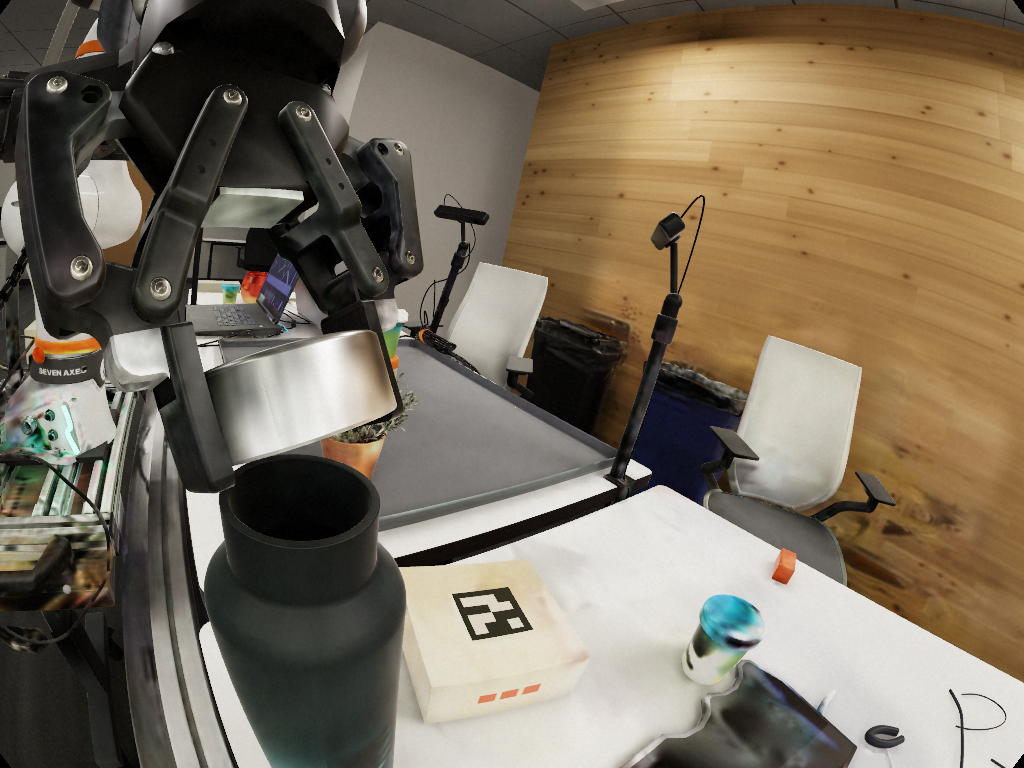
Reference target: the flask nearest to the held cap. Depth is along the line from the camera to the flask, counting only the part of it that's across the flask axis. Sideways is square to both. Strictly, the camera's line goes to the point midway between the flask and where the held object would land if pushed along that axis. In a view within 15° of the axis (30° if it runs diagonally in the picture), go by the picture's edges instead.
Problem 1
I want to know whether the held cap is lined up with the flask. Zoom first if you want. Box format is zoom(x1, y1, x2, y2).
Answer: zoom(140, 320, 440, 620)
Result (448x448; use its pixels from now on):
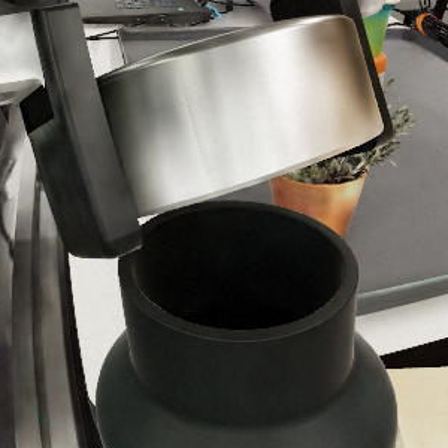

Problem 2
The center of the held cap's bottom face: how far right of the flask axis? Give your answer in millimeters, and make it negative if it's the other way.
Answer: 1

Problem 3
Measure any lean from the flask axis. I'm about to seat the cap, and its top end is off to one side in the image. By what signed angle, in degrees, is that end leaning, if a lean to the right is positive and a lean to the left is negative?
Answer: -19°

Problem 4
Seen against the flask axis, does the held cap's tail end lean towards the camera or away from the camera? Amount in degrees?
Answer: away, 22°

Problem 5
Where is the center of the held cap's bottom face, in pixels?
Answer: x=240, y=174

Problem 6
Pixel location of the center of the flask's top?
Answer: x=237, y=258

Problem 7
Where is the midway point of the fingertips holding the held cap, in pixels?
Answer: x=250, y=215

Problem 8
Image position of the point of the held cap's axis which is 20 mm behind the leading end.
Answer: x=209, y=68

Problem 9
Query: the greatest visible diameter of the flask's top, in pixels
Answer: 242 px

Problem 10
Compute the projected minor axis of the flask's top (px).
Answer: 140 px

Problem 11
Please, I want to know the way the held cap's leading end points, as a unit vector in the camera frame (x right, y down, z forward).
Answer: [0.26, 0.96, 0.09]

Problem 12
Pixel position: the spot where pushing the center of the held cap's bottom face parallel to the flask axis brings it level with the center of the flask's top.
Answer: x=240, y=258
